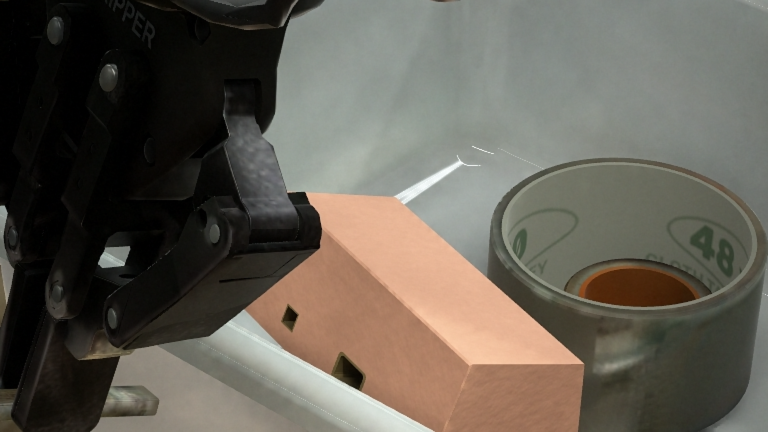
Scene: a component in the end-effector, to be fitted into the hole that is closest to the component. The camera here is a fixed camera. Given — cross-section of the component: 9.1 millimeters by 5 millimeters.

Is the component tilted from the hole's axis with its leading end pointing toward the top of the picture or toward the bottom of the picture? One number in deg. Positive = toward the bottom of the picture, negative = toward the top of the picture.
-1
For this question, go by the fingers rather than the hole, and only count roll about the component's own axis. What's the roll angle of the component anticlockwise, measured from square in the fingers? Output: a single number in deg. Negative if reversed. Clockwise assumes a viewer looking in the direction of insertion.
9
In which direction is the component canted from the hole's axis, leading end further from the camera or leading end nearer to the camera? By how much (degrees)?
nearer, 1 degree
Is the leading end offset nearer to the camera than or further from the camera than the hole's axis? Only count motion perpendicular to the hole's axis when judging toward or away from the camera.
further
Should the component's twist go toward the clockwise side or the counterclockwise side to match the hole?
clockwise
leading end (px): (149, 400)
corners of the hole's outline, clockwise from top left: (341, 353), (364, 376), (355, 398), (332, 376)
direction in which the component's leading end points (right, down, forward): [0.77, 0.02, 0.64]
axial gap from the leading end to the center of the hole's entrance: 61.2 mm
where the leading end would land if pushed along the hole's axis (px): (332, 397)
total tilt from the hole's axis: 1 degree
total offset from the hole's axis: 9.1 mm
